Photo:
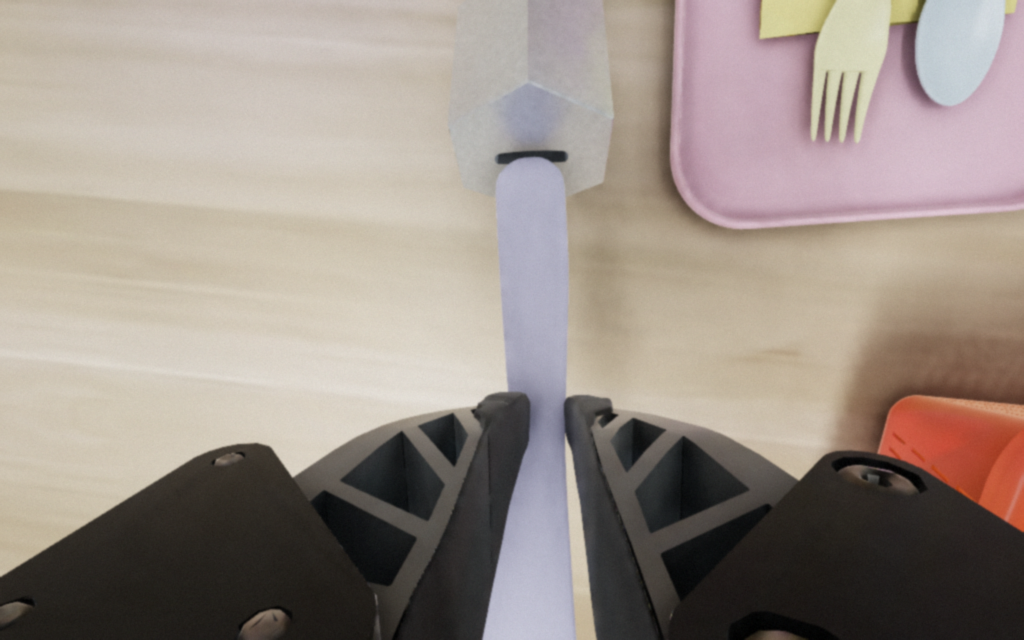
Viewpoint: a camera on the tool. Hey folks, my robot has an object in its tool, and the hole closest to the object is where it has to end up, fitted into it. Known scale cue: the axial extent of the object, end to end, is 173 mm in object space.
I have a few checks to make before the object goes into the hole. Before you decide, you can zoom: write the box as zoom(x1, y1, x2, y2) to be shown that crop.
zoom(330, 70, 630, 370)
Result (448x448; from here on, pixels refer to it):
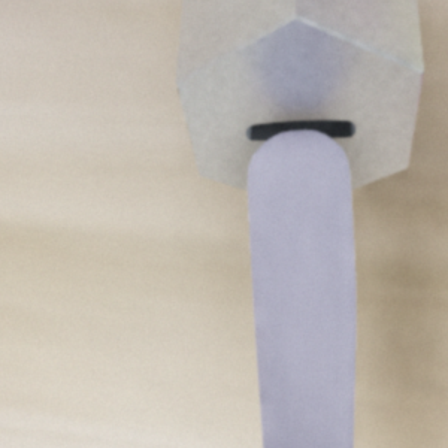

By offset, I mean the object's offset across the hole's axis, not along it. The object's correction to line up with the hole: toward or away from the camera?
Away

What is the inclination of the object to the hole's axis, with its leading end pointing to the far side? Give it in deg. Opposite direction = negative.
0

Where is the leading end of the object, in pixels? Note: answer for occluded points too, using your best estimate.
(299, 132)

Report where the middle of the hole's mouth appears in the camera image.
(300, 130)

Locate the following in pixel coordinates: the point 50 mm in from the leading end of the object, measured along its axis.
(300, 363)

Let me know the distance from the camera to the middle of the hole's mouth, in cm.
14.8 cm

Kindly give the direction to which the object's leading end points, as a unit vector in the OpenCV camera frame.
[0.01, -0.92, 0.39]

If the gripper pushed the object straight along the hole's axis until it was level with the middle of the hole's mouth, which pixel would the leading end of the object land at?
(299, 121)
